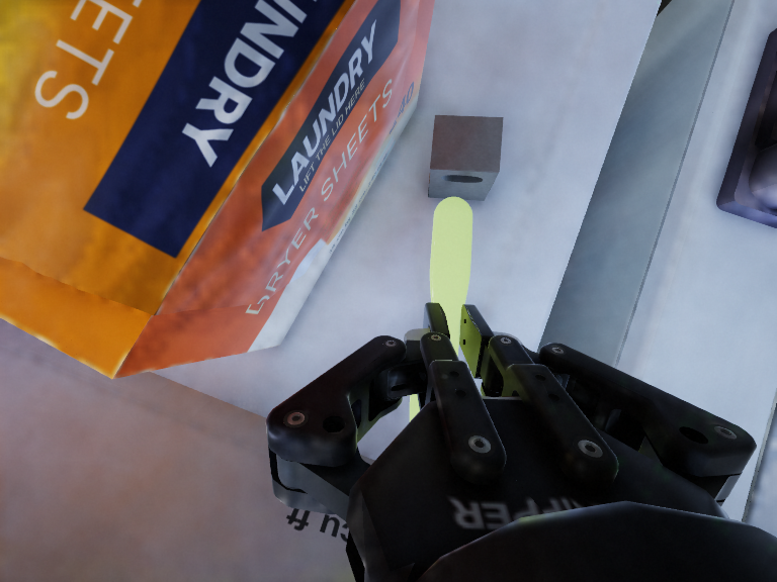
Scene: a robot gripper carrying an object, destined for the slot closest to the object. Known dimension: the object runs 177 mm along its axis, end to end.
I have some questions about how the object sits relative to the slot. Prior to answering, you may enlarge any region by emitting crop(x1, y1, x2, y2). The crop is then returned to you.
crop(330, 150, 550, 370)
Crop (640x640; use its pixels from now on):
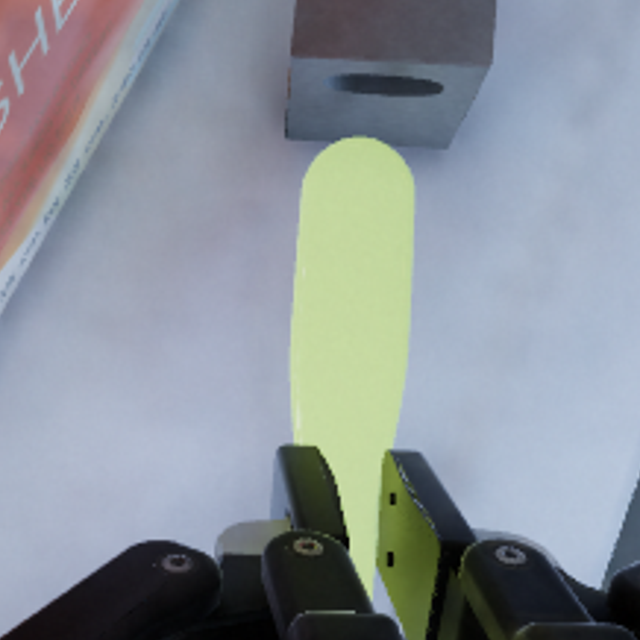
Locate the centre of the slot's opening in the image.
(383, 85)
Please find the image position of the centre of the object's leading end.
(362, 138)
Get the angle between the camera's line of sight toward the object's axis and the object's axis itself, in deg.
67 degrees
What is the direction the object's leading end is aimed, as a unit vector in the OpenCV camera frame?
[0.10, -0.99, 0.10]
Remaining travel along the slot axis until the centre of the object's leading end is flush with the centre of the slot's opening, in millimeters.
10.0 mm
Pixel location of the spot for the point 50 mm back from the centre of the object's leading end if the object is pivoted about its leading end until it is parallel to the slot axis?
(340, 391)
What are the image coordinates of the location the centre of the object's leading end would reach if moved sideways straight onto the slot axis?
(379, 135)
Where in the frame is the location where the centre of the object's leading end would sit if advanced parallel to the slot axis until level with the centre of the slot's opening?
(366, 89)
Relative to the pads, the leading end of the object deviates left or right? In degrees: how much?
Right, 3 degrees
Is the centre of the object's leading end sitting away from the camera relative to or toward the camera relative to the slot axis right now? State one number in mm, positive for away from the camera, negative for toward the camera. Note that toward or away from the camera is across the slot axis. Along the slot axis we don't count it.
1.7
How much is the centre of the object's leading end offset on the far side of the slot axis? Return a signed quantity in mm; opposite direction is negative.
1.7
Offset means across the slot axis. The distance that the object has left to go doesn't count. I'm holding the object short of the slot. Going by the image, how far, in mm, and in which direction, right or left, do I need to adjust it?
3.2 mm, right
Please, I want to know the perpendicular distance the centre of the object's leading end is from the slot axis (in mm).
3.6 mm
